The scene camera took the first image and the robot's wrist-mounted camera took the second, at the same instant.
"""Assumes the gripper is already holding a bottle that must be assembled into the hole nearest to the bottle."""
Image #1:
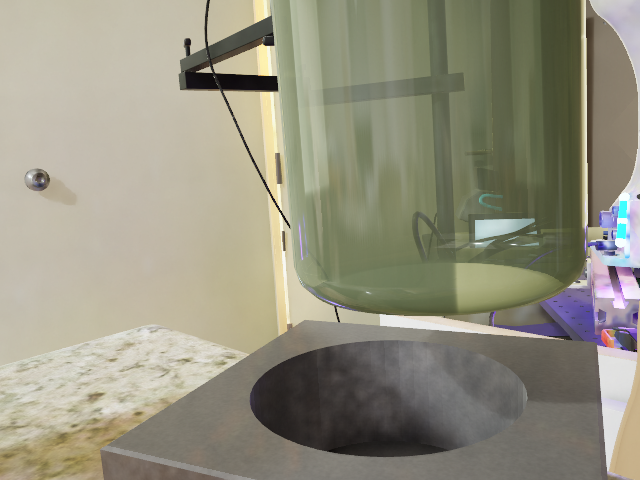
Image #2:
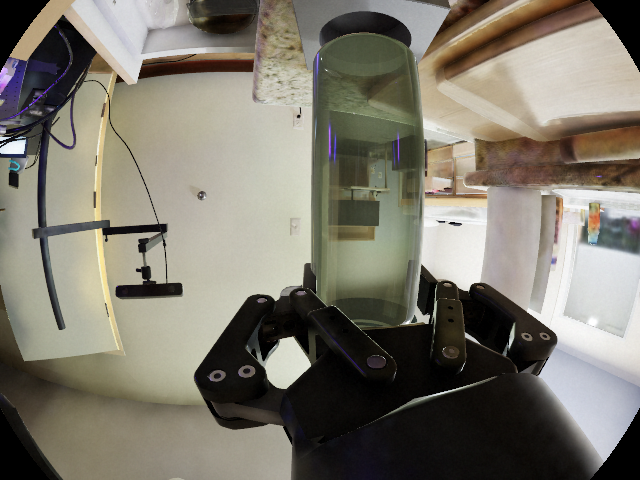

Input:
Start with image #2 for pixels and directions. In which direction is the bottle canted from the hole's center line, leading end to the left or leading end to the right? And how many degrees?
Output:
0°
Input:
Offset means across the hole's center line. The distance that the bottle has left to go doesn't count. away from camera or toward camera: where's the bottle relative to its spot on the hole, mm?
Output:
toward camera, 13.6 mm
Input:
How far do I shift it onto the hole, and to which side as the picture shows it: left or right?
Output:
1.1 mm to the right
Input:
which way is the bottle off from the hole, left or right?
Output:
left
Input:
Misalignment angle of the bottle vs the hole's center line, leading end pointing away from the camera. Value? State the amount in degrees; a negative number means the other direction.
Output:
-1
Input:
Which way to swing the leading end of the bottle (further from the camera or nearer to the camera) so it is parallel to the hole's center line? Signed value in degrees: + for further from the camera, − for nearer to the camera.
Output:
1
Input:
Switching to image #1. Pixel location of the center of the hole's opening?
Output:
[384, 384]
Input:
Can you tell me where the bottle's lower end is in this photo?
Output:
[434, 284]
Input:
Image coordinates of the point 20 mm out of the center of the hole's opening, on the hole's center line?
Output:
[380, 310]
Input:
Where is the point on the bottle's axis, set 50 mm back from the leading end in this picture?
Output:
[424, 77]
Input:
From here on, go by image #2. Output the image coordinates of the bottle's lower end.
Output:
[364, 57]
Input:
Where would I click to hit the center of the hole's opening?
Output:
[365, 40]
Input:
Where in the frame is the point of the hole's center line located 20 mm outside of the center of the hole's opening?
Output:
[366, 60]
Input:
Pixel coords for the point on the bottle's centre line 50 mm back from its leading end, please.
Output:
[367, 123]
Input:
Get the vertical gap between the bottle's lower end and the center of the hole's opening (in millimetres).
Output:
26.6 mm
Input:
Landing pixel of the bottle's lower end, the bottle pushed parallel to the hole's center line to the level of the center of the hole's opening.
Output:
[362, 30]
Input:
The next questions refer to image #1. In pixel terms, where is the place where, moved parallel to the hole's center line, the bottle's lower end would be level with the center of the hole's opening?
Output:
[437, 386]
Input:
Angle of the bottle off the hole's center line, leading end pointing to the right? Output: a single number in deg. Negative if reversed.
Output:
1
